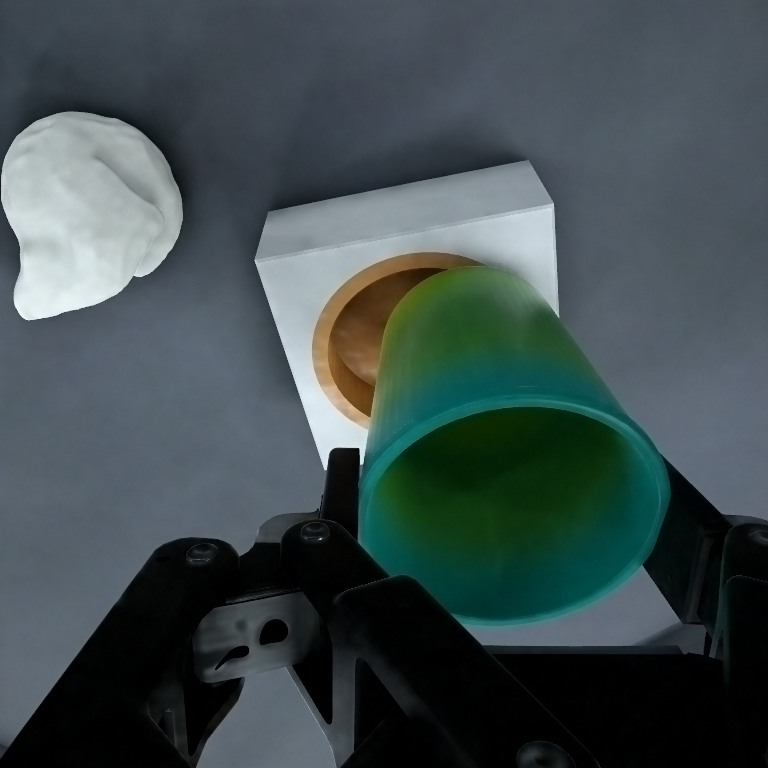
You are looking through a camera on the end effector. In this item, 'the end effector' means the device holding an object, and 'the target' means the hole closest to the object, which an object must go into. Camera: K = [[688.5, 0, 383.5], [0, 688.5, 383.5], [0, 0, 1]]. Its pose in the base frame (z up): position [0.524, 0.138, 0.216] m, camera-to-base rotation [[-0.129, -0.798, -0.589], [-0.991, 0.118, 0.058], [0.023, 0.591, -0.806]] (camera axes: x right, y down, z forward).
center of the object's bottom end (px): (468, 343)
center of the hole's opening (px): (424, 355)
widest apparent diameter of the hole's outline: 193 px
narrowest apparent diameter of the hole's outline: 160 px
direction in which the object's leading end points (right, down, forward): [-0.01, -0.55, 0.83]
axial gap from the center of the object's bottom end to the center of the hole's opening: 3 mm
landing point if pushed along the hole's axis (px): (467, 338)
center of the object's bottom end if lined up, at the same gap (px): (424, 360)
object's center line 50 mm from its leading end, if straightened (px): (493, 454)

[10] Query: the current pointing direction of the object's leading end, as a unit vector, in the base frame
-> [-0.05, 0.00, -1.00]

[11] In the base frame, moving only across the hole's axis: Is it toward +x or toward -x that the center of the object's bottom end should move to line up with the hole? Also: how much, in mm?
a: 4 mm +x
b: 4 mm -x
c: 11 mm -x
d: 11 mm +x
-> b

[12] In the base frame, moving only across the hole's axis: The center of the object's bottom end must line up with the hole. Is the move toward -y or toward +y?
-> +y

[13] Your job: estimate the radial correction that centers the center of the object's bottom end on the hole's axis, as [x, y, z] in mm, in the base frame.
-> [-4.3, 13.7, 0.0]

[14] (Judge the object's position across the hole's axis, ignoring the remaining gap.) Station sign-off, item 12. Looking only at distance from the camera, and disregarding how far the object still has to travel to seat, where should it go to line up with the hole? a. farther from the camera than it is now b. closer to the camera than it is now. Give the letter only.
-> a

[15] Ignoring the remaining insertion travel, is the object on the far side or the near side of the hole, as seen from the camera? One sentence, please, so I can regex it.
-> It is on the near side.

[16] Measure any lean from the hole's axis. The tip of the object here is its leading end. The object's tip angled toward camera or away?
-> away

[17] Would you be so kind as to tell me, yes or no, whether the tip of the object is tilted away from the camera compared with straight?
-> Yes

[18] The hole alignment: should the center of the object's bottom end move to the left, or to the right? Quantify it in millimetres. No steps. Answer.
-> left, 14 mm

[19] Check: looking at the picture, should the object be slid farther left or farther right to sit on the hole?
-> Farther left
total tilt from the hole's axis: 3 deg
